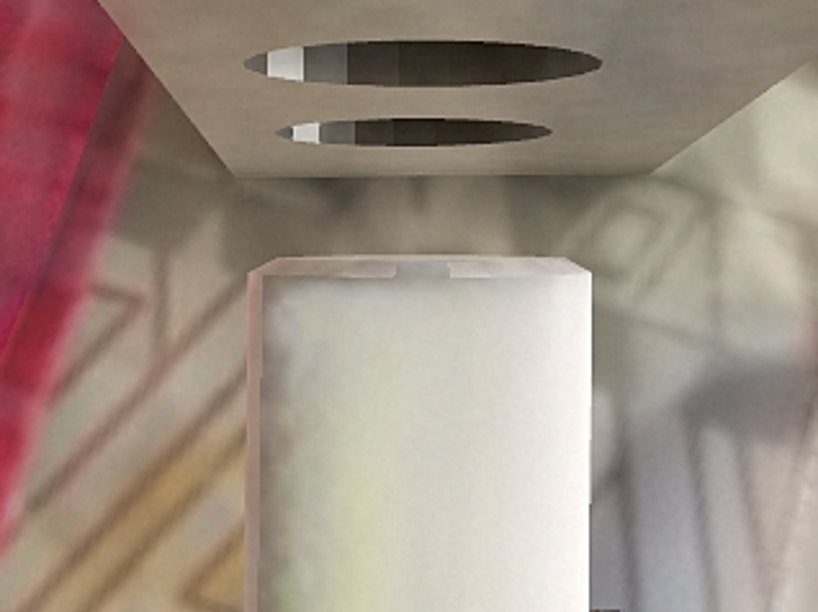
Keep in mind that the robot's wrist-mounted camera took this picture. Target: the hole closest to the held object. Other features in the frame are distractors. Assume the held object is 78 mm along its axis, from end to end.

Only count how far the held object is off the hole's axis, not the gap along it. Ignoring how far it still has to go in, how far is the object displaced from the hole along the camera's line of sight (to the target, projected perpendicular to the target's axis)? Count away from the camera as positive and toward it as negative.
+2.4 mm
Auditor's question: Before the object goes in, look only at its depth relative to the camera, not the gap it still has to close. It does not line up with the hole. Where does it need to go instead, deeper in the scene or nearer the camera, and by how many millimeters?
Nearer the camera, 2.4 mm
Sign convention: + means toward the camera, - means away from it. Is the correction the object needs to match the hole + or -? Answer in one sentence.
The correction is +.
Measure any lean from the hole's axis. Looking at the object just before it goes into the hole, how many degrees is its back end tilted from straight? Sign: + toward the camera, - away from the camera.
-10°
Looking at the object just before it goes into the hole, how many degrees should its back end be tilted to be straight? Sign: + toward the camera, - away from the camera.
+10°
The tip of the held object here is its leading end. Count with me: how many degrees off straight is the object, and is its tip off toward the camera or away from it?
10 degrees, toward the camera.
